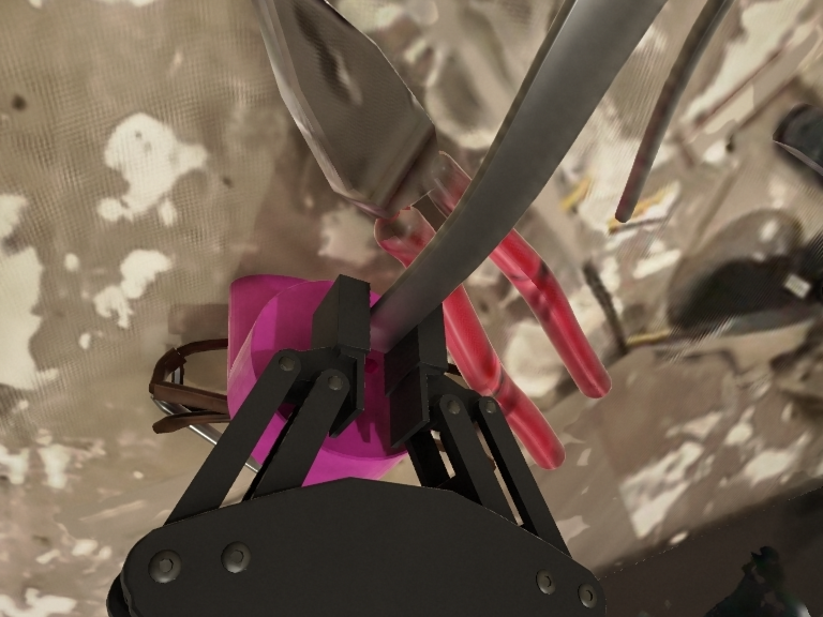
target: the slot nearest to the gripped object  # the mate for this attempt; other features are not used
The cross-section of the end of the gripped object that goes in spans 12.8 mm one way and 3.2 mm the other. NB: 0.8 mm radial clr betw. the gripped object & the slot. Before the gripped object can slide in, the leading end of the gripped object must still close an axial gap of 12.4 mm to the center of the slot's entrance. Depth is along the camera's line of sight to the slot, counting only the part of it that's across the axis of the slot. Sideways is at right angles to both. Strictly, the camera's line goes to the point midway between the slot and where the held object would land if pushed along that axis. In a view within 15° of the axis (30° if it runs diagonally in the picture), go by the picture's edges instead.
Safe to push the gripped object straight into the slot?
Not yet. Swing the gripped object's back end 7.5° farther from the camera, pivoting on its leading end. Move the gripped object 3.2 mm farther from the camera. Then slide it straight in.
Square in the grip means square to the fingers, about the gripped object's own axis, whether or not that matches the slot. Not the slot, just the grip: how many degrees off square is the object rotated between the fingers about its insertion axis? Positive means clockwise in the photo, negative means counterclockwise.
4.4°
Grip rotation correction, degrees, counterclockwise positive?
+4.4°
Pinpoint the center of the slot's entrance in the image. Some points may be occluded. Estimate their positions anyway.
[354, 361]
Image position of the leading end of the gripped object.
[368, 343]
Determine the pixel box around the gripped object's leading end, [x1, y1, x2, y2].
[345, 333, 390, 353]
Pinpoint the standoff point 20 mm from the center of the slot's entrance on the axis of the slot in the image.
[387, 320]
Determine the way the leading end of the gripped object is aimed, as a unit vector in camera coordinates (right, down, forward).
[-0.42, 0.50, 0.76]
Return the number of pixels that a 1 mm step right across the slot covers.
3.7
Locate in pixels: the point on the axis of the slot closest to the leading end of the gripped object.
[374, 336]
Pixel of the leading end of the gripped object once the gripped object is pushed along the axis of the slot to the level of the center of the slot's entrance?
[348, 368]
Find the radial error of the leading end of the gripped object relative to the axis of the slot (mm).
3.2 mm
